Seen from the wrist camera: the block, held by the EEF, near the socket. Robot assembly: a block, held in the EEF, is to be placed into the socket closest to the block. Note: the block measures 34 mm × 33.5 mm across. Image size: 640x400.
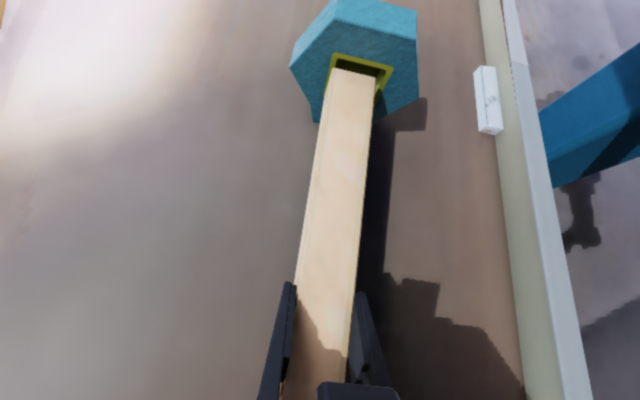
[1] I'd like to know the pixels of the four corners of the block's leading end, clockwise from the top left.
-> (332, 66), (377, 77), (362, 105), (324, 96)
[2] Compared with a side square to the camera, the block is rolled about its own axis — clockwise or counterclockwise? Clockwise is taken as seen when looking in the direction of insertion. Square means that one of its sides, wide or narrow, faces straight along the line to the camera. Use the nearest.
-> clockwise
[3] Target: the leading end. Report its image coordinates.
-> (348, 87)
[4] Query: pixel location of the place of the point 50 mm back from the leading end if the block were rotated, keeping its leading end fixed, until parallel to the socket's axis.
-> (340, 140)
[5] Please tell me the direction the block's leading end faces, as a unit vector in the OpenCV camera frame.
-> [0.14, -0.95, 0.28]
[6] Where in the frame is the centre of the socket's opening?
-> (355, 83)
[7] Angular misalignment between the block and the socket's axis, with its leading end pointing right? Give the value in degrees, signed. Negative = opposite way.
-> -1
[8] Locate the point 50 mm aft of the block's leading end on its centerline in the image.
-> (341, 144)
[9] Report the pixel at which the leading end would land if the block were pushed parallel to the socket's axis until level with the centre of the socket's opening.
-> (349, 82)
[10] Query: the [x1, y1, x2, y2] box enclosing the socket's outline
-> [327, 57, 387, 105]
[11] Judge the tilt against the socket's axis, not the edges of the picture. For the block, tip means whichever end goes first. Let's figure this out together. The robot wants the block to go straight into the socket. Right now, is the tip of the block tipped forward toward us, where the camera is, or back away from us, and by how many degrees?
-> Forward toward us, 5 degrees.
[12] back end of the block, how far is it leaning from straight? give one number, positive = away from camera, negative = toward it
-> +5°
